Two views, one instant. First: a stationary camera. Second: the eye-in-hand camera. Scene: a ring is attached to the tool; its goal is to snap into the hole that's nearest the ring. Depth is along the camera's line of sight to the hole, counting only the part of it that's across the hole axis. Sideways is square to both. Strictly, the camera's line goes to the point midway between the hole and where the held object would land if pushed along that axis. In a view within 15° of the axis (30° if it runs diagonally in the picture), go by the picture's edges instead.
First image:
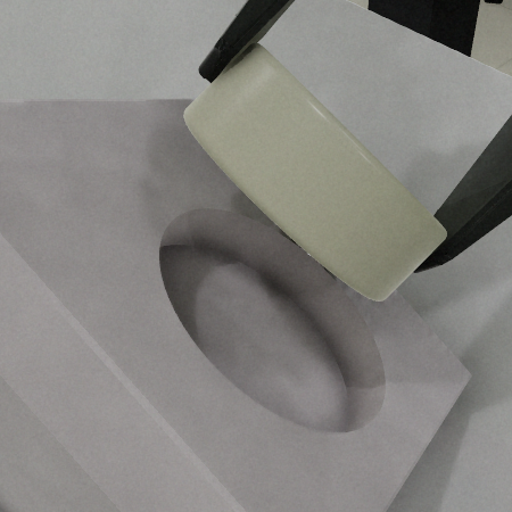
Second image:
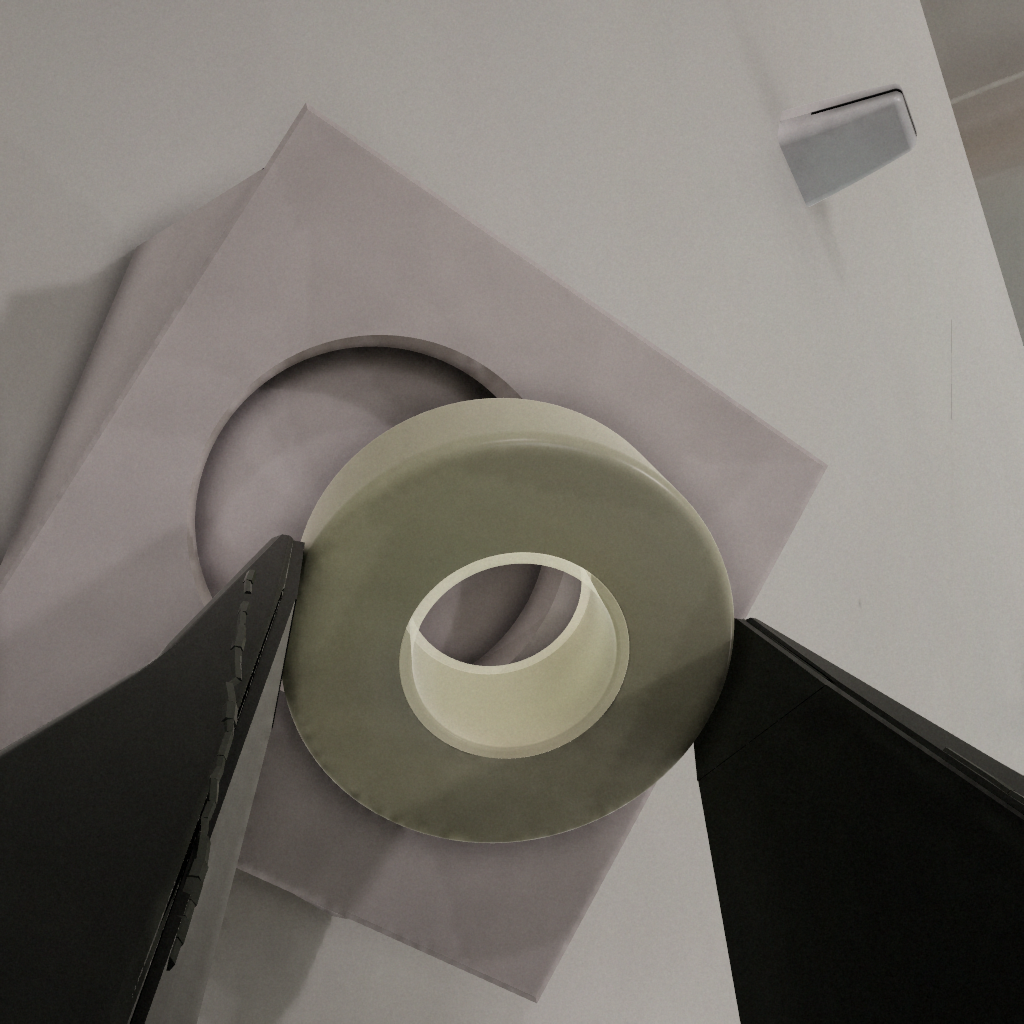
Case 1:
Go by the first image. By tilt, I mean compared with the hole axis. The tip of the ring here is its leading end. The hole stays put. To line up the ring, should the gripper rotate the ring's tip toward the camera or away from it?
Rotate the tip 18° away from the camera.
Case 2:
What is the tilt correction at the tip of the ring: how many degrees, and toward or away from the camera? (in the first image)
18° away from the camera
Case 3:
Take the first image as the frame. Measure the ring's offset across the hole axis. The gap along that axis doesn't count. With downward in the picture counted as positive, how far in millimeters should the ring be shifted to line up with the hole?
+13 mm
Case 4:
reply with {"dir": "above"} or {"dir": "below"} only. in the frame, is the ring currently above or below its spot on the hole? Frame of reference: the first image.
{"dir": "above"}
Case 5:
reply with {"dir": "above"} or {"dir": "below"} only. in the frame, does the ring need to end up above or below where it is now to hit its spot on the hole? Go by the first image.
{"dir": "below"}
